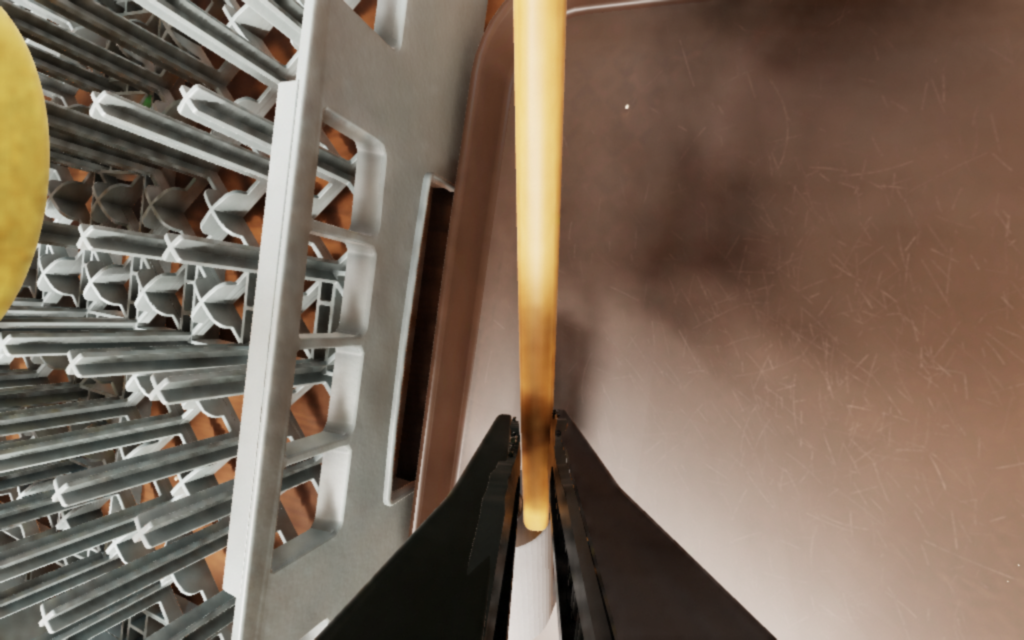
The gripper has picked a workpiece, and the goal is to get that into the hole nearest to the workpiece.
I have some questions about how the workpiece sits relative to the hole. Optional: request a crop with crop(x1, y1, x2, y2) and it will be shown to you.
crop(460, 380, 640, 560)
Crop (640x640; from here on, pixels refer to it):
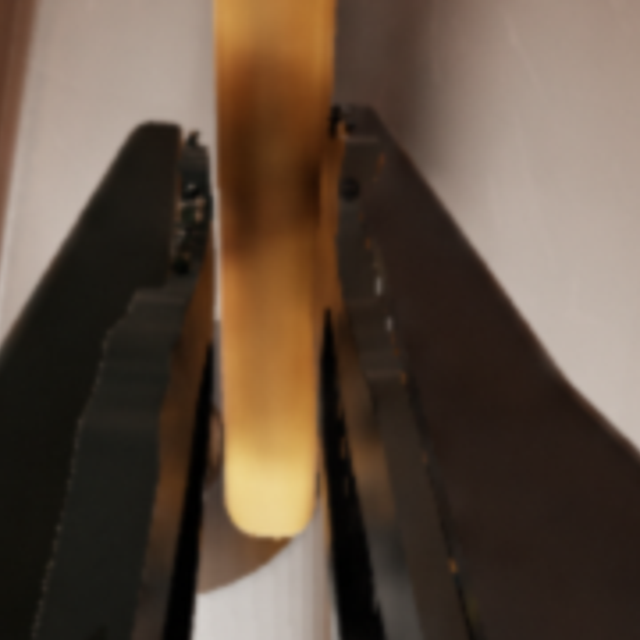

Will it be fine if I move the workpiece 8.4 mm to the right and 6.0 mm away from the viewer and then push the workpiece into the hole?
No. That move goes the wrong way. Shift the workpiece 8.4 mm to the left and 6.0 mm away from the viewer. Then push it straight in.

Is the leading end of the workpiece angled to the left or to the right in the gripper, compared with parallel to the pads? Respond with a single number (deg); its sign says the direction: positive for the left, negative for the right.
-1

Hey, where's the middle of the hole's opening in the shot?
(163, 443)

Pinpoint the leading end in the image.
(270, 502)

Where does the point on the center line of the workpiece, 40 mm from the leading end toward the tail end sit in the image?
(273, 123)

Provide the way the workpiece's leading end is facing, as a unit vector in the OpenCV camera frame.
[0.02, 0.86, 0.51]

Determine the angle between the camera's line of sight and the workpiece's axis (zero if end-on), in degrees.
34°

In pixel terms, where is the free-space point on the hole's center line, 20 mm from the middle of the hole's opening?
(149, 270)

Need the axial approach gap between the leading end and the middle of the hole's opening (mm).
0.1 mm

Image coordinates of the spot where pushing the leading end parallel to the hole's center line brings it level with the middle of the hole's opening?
(270, 503)

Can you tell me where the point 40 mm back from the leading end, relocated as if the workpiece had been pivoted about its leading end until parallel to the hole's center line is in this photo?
(260, 115)
